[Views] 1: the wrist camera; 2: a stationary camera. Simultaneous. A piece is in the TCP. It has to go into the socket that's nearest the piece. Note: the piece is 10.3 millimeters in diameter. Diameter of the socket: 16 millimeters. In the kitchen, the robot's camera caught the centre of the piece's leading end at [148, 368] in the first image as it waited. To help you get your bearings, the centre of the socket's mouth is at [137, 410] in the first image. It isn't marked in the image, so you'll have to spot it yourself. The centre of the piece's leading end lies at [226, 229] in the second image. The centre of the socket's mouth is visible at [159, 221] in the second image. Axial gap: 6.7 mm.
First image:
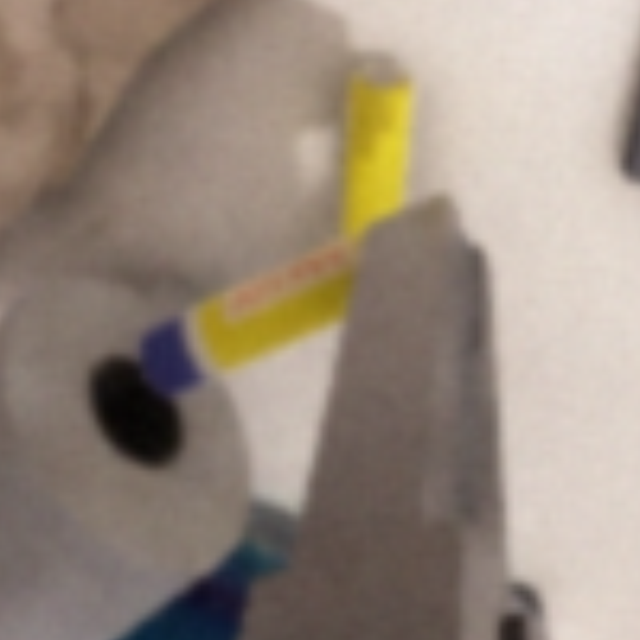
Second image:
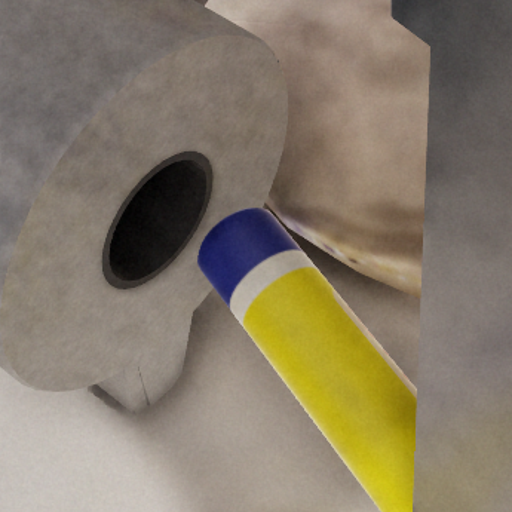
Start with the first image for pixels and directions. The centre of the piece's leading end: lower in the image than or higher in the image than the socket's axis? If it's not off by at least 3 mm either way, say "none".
Higher
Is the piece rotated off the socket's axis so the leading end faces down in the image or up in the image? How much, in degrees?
15° up
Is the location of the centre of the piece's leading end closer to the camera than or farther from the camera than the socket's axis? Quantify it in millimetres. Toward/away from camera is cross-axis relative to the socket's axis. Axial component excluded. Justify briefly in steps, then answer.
The first image: leading end at [148, 368], socket at [137, 410]
The second image: leading end at [226, 229], socket at [159, 221]
Let g be the gap along the axis, d the offset away from the first image's camera, and s the offset downward in the first image
s ≈ -3.7 mm
In the first image it looks 4.4 mm out along the axis: 0.81 g + 0.59 d + 0.01 s = 4.4
In the second image it looks -3.6 mm across the axis (down is positive): 0.76 d + 0.65 s = -3.6
Solving: g = 6.6 mm, d = -1.6 mm
Final answer: 1.6 mm closer
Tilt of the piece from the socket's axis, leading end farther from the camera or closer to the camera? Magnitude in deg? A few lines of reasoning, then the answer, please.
If it were straight, the piece would be seen about 55° from end-on
It's seen about 64° from end-on
Its rear end leans 64 - 55 = 9° farther from the camera, so its leading end points closer to the camera
Final answer: 9° closer
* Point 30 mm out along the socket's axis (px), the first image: [281, 290]
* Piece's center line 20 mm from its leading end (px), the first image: [269, 312]
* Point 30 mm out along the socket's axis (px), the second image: [369, 366]
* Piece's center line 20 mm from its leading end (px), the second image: [327, 358]
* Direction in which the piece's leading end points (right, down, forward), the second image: [-0.55, -0.68, 0.48]
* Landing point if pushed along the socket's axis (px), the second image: [183, 200]
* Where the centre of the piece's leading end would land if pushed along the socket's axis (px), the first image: [117, 394]
